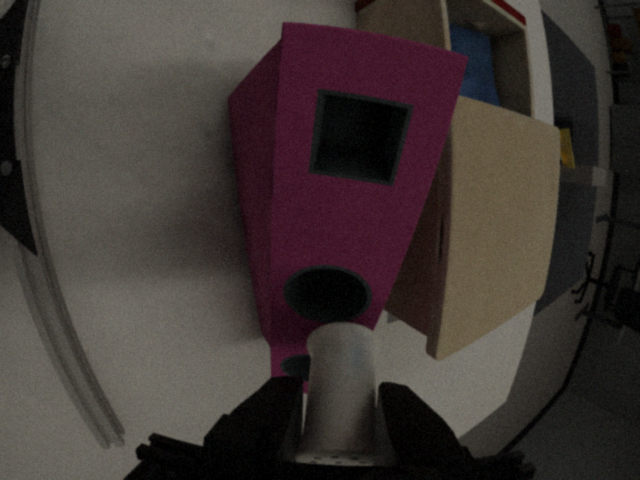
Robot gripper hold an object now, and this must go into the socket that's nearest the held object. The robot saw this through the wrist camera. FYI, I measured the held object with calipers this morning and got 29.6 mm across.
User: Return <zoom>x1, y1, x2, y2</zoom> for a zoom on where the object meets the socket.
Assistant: <zoom>210, 150, 540, 480</zoom>
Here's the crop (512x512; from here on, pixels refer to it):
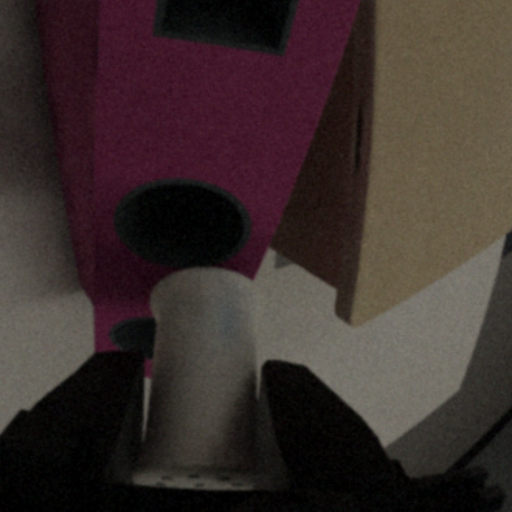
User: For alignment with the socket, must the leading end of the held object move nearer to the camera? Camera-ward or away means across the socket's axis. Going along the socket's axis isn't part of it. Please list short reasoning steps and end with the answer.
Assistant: Leading end at (207, 300), socket at (182, 228)
Gap along the axis ≈ 9.3 mm
Pushed straight in, it lands at (208, 272)
Its miss has a component of 42.5 px further from the camera
Scale that way ≈ 2.34 px/mm
Offset = 42.5 / 2.34 = 18.2 mm
So: Yes
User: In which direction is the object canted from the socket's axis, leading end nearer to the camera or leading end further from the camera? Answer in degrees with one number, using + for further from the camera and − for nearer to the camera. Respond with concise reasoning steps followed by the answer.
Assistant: If it were straight, the object would be seen about 58° from end-on
It's seen about 55° from end-on
Its rear end leans 58 - 55 = 3° nearer to the camera, so its leading end points further from the camera
So: 3
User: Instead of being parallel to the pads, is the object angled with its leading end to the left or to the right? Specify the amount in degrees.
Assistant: 0 deg
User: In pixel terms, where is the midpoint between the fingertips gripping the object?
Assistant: (201, 399)
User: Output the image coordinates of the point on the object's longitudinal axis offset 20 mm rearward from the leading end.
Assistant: (204, 367)
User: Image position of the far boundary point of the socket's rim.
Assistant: (181, 264)
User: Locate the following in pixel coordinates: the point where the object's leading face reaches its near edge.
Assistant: (210, 265)
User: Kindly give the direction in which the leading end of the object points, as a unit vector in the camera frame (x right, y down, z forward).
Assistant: [0.08, -0.58, 0.81]
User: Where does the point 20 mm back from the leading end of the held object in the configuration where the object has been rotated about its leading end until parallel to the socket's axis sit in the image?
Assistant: (203, 370)
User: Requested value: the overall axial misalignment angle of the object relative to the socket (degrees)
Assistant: 4 deg
